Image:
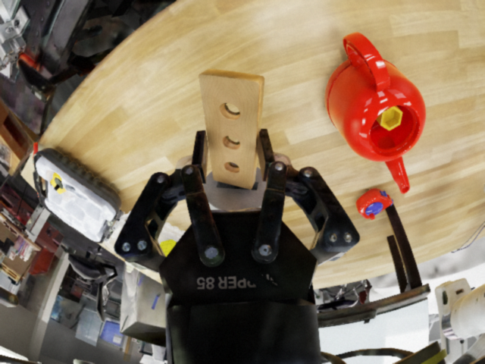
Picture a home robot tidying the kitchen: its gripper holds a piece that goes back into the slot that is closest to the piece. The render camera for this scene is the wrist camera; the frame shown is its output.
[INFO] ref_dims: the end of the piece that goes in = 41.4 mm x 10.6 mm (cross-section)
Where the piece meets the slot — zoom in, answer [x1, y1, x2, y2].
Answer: [80, 10, 310, 240]
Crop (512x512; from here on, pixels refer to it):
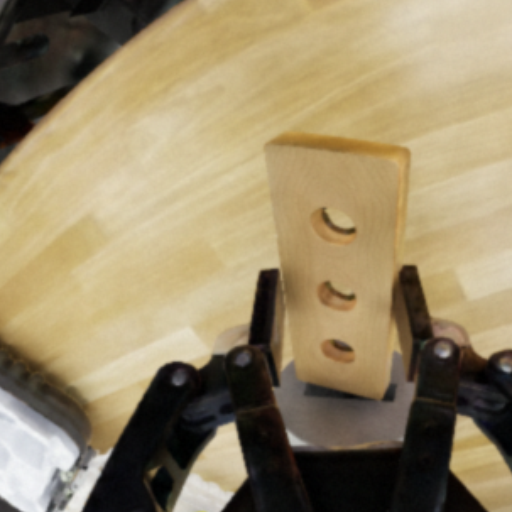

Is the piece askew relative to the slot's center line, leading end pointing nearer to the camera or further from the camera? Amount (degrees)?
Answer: 7.9° further

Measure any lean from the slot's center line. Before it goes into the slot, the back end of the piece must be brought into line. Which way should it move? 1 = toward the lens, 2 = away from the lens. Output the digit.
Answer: 2

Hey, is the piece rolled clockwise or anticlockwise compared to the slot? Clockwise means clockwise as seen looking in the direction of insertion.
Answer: clockwise

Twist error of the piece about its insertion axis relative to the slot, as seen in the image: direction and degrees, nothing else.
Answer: clockwise 11.2°

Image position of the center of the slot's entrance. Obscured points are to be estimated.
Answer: (350, 389)

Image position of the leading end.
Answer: (343, 384)

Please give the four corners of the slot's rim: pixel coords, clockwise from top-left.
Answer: (307, 378), (396, 384), (395, 402), (303, 395)

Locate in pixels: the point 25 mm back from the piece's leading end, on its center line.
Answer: (342, 348)

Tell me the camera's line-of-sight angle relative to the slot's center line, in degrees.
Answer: 44.1

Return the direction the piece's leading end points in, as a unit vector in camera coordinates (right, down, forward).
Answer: [-0.02, 0.60, 0.80]

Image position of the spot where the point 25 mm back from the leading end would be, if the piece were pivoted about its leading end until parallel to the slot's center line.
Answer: (342, 342)

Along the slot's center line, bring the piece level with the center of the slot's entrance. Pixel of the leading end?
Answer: (343, 390)

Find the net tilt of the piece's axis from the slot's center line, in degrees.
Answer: 7.9
